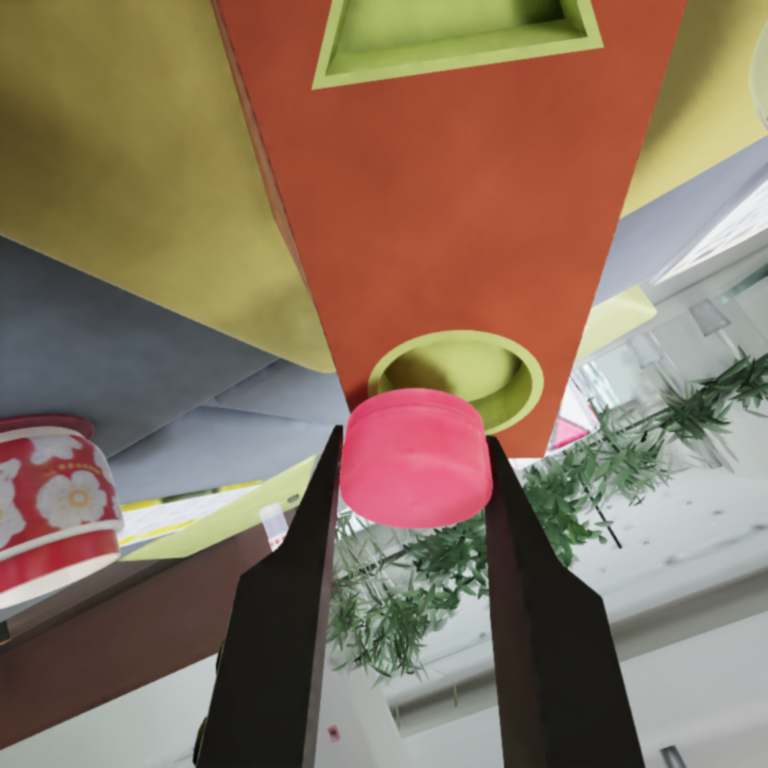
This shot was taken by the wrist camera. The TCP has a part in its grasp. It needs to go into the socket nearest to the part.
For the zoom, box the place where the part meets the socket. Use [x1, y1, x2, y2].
[260, 270, 610, 620]
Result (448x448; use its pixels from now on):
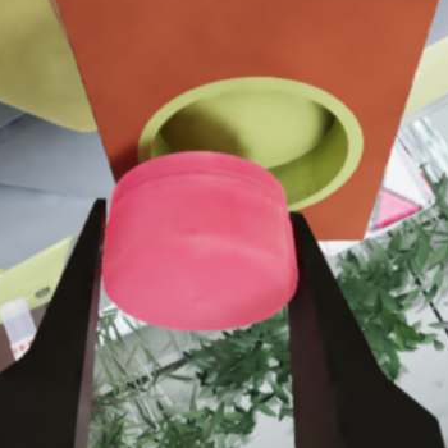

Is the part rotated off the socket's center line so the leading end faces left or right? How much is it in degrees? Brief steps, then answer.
Leading end at x=197, y=205
10 mm back along its center line: x=198, y=254
If it were straight, that would be at x=197, y=254
The difference has a component of 1.0 px right
At about 5.85 px/mm, that's 1.0 / 5.85 = 0.2 mm
Its rear end leans asin(0.2 / 10) = 1° that way, so its leading end points left
Answer: Left, 1°

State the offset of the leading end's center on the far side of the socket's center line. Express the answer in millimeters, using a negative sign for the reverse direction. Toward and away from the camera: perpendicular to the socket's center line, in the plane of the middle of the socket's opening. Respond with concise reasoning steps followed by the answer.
Leading end at x=197, y=205, socket at x=247, y=158
Gap along the axis ≈ 6.6 mm
Pushed straight in, it lands at x=197, y=177
Its miss has a component of 16.8 px away from the camera
Scale that way ≈ 3.29 px/mm
Offset = 16.8 / 3.29 = 5.1 mm
Answer: 5.1

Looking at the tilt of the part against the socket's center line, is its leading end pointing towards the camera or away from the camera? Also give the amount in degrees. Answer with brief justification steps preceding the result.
If it were straight, the part would be seen about 56° from end-on
It's seen about 56° from end-on
Its rear end leans 56 - 56 = 0°
Answer: 0°
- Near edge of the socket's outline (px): x=249, y=88
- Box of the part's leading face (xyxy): [111, 149, 285, 249]
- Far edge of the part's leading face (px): x=201, y=249
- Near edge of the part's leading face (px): x=191, y=149
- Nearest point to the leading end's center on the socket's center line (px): x=249, y=188
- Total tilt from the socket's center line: 1°
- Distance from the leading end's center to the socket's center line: 10.6 mm
